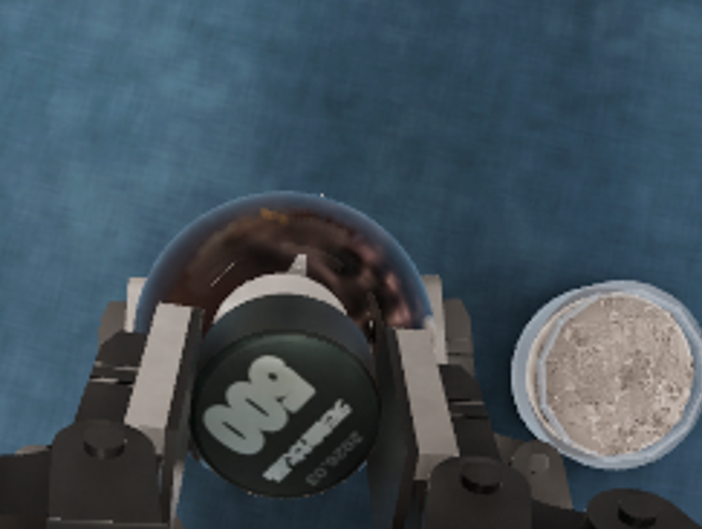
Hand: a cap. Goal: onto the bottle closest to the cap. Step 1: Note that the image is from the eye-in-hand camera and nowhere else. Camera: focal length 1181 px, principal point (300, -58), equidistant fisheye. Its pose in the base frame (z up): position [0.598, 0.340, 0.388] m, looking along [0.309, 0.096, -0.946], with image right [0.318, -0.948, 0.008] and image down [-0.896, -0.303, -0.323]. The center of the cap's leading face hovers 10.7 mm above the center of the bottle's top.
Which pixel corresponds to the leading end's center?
(285, 374)
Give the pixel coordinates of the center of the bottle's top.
(281, 345)
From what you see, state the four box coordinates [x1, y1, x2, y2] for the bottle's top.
[209, 273, 354, 417]
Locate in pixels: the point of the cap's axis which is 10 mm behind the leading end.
(284, 403)
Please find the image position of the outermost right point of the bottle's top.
(355, 345)
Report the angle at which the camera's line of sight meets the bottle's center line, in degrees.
1
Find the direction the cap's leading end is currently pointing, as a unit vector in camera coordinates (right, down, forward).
[-0.01, -0.08, 1.00]
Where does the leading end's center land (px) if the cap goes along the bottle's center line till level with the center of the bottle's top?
(285, 372)
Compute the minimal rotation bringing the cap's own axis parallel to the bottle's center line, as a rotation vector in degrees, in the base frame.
[-8, 22, 0]
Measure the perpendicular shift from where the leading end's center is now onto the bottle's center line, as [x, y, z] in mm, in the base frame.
[4.1, 2.0, 0.0]
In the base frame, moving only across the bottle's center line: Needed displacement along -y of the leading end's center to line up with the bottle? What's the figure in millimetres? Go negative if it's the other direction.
-2
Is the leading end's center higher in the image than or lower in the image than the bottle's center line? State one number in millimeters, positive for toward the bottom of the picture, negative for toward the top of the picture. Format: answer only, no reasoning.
5
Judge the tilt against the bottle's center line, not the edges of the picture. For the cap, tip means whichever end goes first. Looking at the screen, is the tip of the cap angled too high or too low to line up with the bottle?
Too high
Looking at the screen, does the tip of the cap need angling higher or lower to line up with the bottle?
Lower
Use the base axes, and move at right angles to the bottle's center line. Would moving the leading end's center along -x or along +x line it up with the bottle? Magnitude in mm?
4 mm +x
